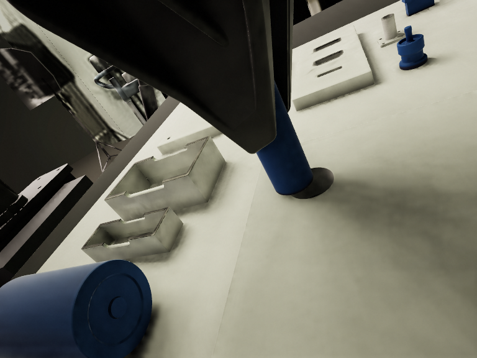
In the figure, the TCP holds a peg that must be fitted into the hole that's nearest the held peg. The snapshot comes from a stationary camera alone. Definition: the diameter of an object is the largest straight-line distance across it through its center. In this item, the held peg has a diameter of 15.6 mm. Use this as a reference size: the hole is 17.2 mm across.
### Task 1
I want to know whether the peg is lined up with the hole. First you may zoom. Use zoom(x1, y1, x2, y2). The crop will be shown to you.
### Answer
zoom(210, 120, 350, 260)
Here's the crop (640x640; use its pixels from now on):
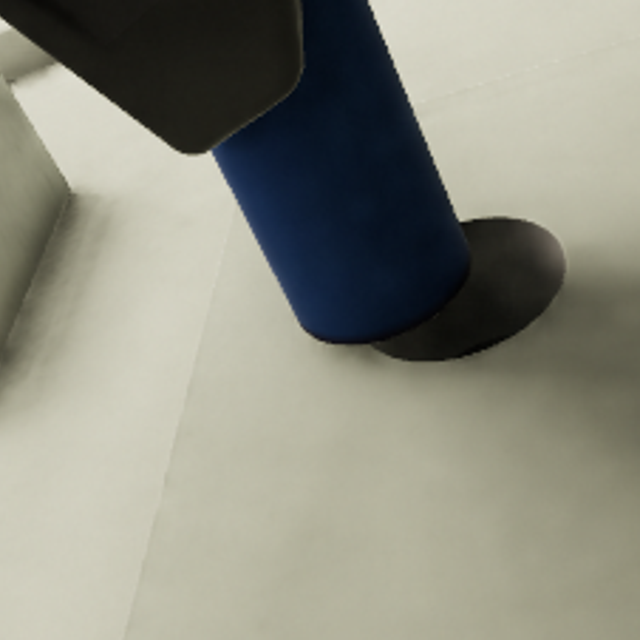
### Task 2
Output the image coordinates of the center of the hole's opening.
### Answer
[457, 285]
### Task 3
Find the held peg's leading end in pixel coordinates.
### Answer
[383, 285]
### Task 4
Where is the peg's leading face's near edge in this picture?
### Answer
[405, 338]
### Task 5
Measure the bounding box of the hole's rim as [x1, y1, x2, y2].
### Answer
[358, 216, 564, 360]
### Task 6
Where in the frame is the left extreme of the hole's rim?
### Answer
[360, 328]
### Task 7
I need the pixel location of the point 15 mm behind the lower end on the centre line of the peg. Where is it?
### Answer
[318, 145]
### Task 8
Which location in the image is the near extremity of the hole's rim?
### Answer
[488, 347]
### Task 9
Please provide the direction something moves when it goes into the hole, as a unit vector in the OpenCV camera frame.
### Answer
[0.45, 0.74, 0.50]
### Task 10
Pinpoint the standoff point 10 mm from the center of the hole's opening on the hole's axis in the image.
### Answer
[416, 191]
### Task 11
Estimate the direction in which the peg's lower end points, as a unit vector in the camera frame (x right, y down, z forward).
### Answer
[0.44, 0.75, 0.49]
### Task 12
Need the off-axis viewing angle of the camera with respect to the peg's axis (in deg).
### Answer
55 degrees
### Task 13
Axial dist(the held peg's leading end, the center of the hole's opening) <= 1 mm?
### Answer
yes
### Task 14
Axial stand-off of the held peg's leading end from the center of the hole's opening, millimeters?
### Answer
0.5 mm
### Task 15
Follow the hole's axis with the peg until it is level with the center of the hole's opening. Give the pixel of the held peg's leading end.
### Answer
[385, 289]
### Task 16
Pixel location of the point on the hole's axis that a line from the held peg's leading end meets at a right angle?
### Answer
[455, 281]
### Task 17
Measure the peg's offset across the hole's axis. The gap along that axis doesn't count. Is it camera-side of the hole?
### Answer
No.
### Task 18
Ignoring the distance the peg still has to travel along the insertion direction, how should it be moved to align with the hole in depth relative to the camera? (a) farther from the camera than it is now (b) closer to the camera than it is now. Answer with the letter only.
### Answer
b
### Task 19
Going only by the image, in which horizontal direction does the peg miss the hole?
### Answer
Leftward
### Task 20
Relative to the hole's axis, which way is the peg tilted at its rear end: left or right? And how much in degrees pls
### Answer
right, 1 degree
